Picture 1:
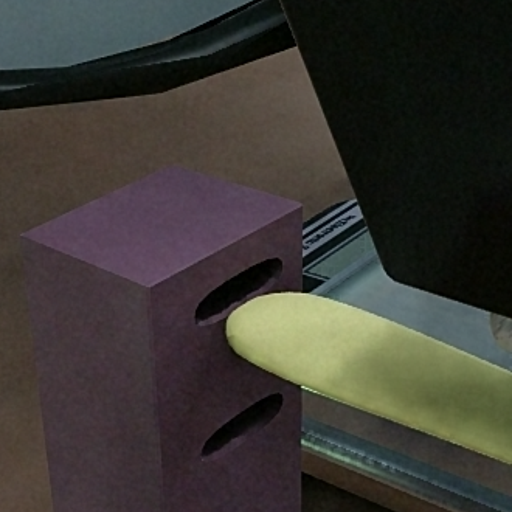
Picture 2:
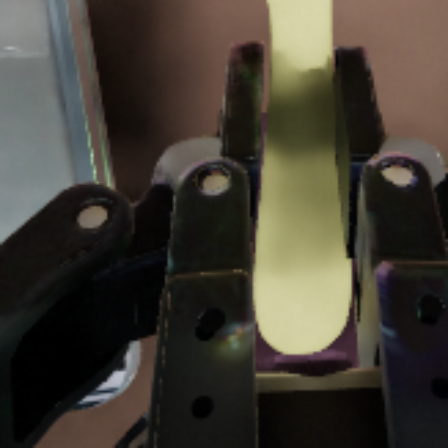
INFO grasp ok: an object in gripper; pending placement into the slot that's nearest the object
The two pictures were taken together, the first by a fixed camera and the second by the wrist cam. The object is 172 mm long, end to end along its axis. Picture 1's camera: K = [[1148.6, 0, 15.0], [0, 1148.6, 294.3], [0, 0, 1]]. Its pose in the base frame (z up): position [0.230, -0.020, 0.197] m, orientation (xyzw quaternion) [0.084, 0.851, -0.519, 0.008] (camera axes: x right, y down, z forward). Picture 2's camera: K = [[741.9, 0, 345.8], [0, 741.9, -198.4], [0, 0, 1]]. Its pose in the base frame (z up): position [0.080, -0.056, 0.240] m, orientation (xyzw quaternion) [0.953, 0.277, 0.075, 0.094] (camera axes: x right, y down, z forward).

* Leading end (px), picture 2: (302, 351)
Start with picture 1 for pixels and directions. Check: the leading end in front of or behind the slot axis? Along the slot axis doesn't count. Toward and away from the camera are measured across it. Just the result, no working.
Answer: Behind
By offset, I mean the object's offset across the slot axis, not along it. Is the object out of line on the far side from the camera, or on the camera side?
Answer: On the far side from the camera, 2.1 mm.
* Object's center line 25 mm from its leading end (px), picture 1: (356, 357)
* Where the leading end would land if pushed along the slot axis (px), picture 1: (239, 309)
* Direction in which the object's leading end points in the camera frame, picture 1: [-0.64, -0.30, 0.71]
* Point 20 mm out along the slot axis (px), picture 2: (303, 296)
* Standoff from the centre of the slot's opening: 0.1 mm
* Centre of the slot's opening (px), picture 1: (239, 291)
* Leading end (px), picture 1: (240, 309)
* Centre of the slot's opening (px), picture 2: (302, 366)
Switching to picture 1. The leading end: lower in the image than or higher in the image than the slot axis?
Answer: Lower
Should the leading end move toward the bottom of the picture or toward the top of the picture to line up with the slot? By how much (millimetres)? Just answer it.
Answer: 3.1 mm up
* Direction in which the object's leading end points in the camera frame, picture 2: [-0.02, 0.98, 0.21]
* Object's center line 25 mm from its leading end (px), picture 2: (303, 264)
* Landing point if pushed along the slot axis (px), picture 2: (302, 351)
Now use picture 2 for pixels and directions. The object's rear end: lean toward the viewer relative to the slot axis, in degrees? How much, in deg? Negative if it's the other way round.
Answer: 0
